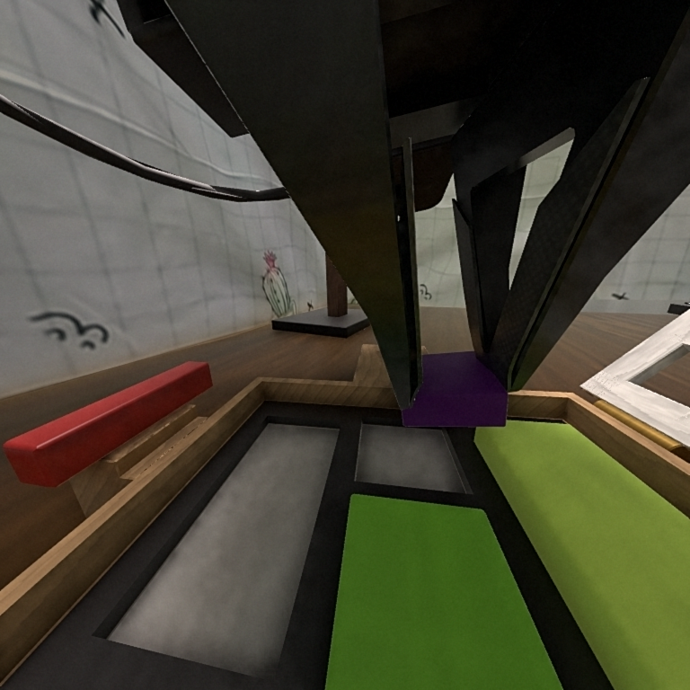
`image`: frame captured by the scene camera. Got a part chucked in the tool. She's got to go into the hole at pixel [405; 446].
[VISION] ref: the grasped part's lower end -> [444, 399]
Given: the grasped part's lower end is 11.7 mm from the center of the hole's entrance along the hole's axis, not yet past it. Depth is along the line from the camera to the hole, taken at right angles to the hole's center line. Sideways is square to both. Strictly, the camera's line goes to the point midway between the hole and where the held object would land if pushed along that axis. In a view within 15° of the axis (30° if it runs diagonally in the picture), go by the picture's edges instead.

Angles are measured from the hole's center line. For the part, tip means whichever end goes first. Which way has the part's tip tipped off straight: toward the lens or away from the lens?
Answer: Away from the lens, by 8°.
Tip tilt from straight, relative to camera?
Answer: 8° away from the camera.
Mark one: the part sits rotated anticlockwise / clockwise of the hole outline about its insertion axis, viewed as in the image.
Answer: clockwise
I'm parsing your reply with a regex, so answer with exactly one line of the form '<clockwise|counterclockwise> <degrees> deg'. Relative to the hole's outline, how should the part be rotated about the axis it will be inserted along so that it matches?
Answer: counterclockwise 5 deg
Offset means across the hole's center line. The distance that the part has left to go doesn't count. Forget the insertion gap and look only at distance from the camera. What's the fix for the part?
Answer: Move it toward the camera.
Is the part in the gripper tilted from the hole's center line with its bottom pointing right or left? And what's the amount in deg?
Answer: 7 degrees right
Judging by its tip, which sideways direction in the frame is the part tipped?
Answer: Right
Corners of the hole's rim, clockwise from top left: [362, 416], [442, 421], [474, 494], [353, 481]
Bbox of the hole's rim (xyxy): [353, 416, 474, 494]
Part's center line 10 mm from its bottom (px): [443, 373]
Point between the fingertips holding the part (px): [445, 383]
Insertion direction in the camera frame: [0.02, 0.96, 0.29]
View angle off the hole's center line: 50 degrees
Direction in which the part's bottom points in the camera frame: [0.18, 0.92, 0.35]
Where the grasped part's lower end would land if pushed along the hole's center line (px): [440, 428]
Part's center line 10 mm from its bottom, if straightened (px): [447, 372]
